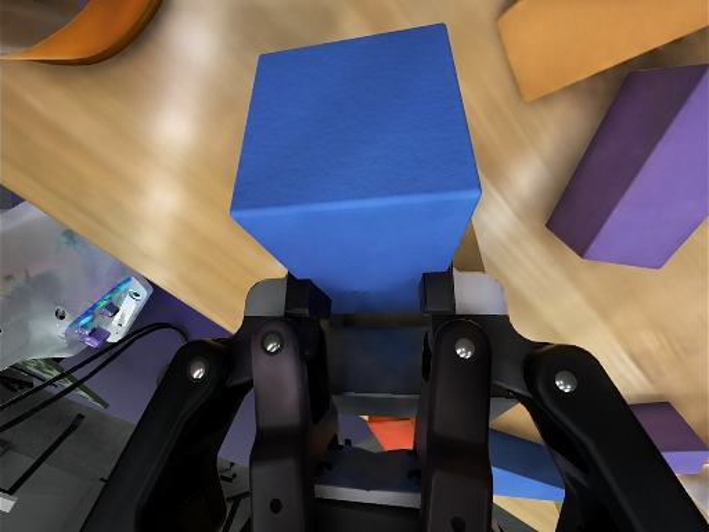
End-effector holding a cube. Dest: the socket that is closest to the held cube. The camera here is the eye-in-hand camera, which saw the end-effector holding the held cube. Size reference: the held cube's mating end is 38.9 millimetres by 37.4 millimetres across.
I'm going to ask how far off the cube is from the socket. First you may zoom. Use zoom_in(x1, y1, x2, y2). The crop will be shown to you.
zoom_in(200, 20, 600, 420)
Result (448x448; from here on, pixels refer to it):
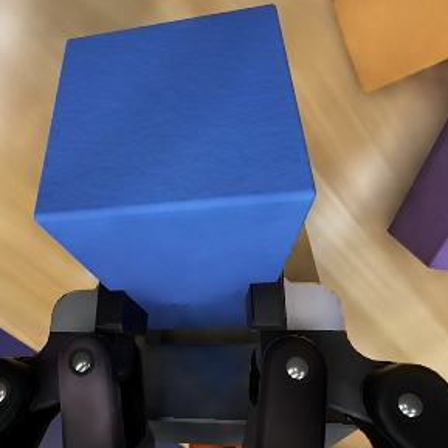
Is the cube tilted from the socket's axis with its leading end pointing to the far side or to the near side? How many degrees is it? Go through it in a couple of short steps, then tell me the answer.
Leading end at (199, 277)
50 mm back along its center line: (183, 198)
If it were straight, that would be at (179, 158)
The difference has a component of 33.3 px to the near side
At about 2.53 px/mm, that's 33.3 / 2.53 = 13.2 mm
Its rear end leans asin(13.2 / 50) = 15° that way, so its leading end points to the far side
=> Far side, 15°
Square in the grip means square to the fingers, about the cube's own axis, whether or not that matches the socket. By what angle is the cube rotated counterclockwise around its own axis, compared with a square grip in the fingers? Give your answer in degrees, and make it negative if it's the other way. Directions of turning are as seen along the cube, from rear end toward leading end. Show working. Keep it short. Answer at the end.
Across its leading end, its midline runs from (151, 280) to (250, 274)
Square in the fingers, that would run from (151, 279) to (250, 276)
So it's rolled about 2° counterclockwise
=> 2
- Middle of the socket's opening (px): (204, 290)
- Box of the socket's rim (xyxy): [143, 244, 268, 344]
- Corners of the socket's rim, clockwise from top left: (156, 250), (256, 244), (268, 343), (143, 344)
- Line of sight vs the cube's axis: 21°
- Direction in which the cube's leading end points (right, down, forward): [0.15, 0.36, 0.92]
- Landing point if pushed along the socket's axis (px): (201, 285)
